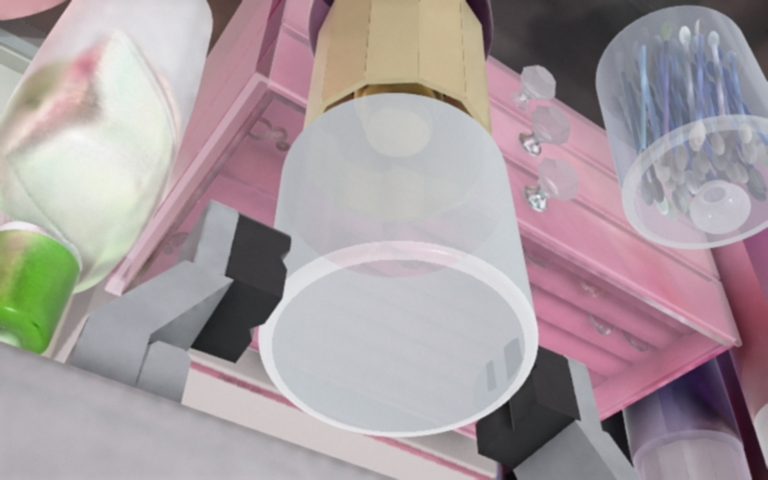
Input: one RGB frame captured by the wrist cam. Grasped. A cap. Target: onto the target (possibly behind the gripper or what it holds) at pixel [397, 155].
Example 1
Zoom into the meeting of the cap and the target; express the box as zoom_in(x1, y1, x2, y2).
zoom_in(140, 0, 590, 450)
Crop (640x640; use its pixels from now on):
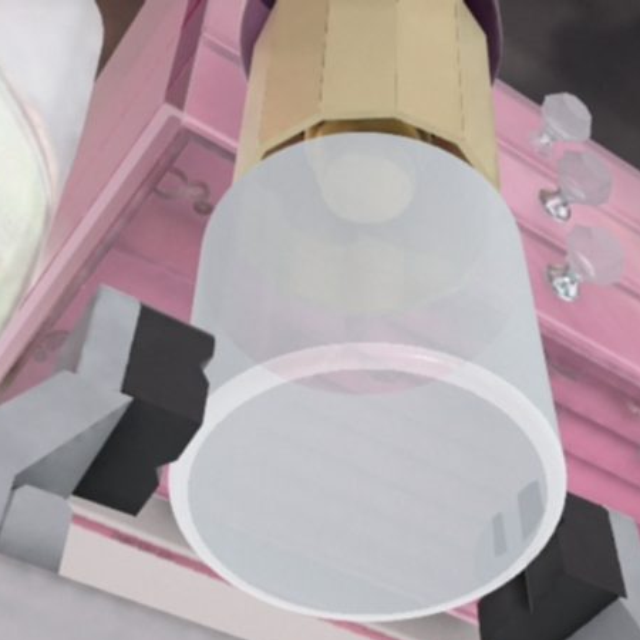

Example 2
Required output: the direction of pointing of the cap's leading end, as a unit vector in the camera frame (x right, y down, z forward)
[0.01, -0.64, 0.77]

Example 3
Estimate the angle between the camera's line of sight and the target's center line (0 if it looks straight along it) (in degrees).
41 degrees

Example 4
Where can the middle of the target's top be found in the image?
[366, 221]

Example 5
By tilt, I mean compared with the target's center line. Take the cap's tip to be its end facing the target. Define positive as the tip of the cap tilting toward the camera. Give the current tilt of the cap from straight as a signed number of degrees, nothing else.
-7

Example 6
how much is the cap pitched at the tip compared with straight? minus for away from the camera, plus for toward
-7°

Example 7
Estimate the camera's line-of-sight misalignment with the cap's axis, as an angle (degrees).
37 degrees

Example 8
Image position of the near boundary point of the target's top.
[370, 107]

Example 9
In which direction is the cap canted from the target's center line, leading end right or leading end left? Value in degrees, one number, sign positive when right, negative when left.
-1

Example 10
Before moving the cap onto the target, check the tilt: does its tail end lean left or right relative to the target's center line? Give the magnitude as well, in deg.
right, 1 degree

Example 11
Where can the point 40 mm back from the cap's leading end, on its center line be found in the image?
[363, 466]

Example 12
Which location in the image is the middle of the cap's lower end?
[361, 274]

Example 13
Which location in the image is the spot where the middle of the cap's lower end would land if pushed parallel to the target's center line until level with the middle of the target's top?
[363, 223]

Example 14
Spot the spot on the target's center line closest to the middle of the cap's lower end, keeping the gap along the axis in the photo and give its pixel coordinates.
[365, 272]

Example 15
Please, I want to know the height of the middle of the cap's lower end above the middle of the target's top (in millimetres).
11.7 mm

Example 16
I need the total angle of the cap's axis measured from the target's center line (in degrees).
7 degrees
